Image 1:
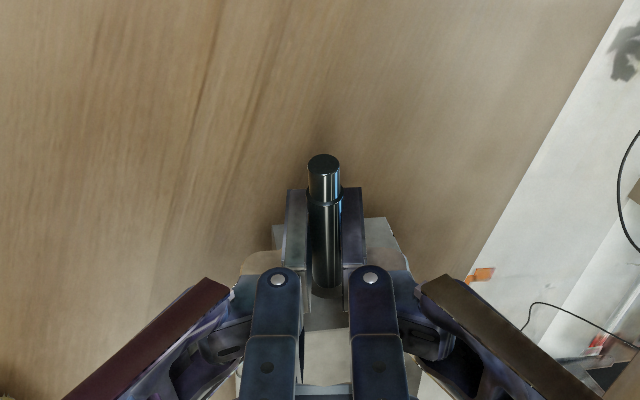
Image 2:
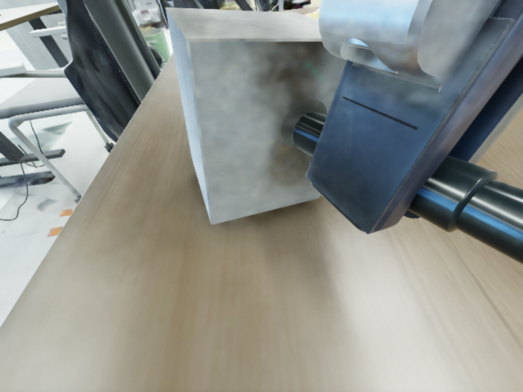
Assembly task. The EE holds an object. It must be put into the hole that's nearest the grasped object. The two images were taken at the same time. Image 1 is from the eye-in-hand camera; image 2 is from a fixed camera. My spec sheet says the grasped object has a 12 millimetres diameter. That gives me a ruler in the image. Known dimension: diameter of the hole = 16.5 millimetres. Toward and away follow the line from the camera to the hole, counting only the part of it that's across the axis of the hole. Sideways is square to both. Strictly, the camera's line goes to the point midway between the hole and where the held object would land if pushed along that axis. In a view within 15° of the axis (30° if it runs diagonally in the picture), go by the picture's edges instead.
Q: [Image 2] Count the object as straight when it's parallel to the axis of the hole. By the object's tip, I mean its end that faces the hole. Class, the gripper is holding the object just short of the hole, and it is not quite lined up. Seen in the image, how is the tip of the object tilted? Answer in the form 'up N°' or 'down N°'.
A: down 13.4°

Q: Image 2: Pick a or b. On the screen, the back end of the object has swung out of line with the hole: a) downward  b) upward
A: b
